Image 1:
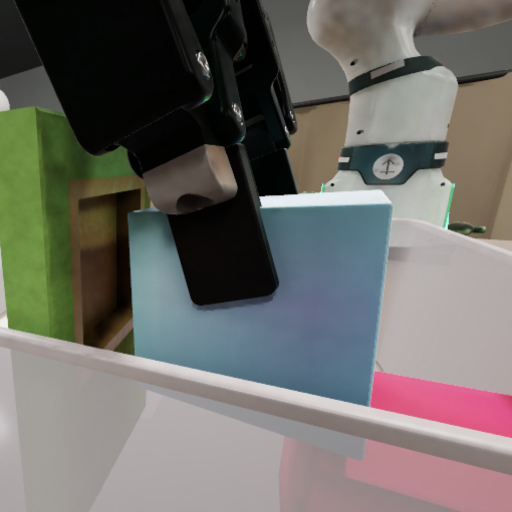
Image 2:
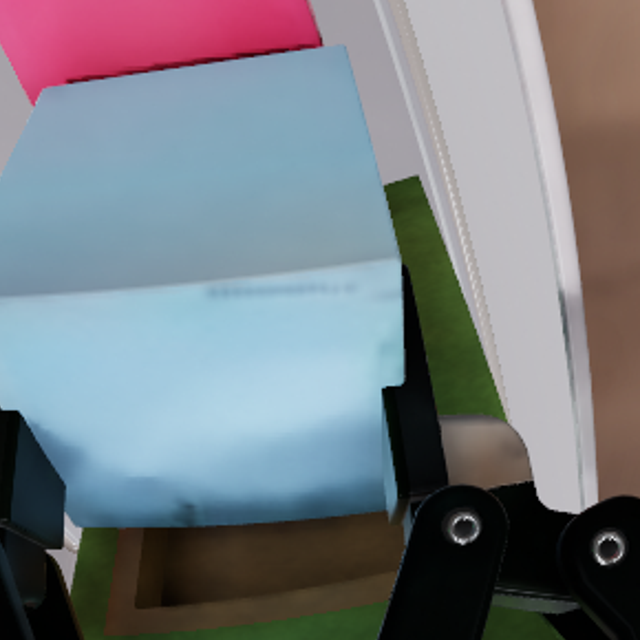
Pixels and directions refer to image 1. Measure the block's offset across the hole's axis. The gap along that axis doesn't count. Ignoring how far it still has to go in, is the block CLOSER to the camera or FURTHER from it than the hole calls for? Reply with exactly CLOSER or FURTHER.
FURTHER
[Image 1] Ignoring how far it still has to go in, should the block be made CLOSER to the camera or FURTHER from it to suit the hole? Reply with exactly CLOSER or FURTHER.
CLOSER
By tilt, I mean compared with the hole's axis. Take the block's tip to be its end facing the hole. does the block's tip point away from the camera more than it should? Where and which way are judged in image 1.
yes
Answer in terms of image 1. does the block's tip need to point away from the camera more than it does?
no
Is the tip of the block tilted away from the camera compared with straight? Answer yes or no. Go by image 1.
yes
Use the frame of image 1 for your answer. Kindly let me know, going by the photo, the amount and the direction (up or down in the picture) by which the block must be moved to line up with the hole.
Up, 3.3 mm
